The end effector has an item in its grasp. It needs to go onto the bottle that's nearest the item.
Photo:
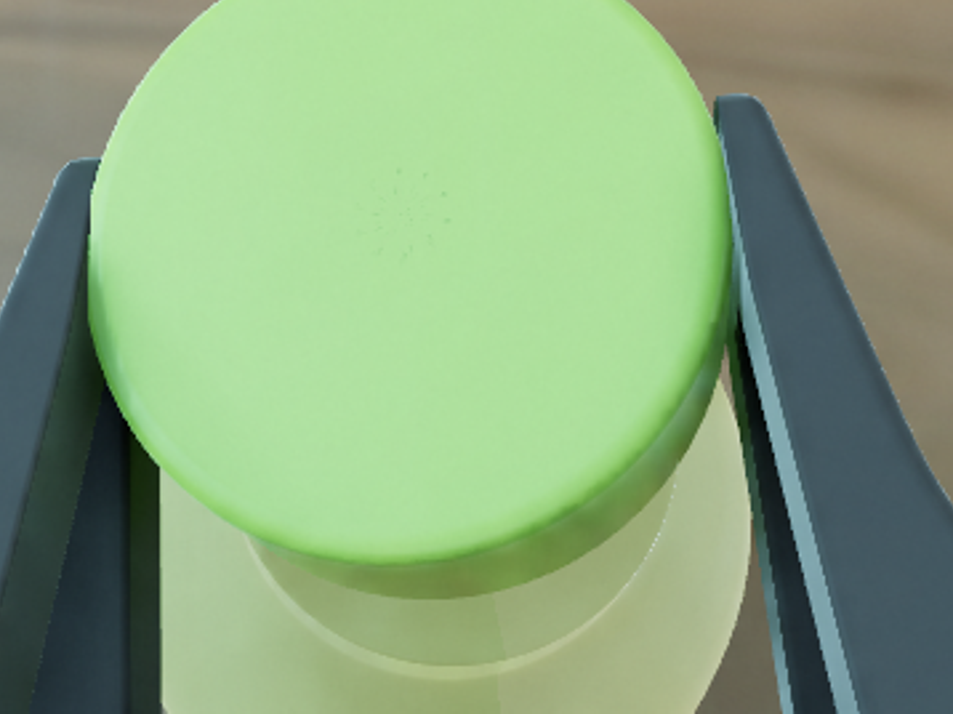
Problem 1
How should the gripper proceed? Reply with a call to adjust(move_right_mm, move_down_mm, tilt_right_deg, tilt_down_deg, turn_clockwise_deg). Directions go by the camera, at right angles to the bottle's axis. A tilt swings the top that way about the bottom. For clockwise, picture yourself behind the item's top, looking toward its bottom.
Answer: adjust(2.1, 6.6, 10, -2, 0)
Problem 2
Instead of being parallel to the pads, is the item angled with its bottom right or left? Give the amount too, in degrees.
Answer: Right, 2°
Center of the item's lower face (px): [440, 297]
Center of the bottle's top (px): [455, 418]
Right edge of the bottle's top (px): [683, 423]
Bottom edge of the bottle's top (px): [450, 668]
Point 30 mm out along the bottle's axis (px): [475, 323]
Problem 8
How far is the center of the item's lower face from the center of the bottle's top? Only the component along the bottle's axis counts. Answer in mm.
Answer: Hard to tell from nearly end-on: about 3 to 21 mm. A side view would settle it.
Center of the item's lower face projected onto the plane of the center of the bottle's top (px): [434, 346]
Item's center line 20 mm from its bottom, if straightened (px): [452, 216]
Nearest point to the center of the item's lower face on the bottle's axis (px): [464, 375]
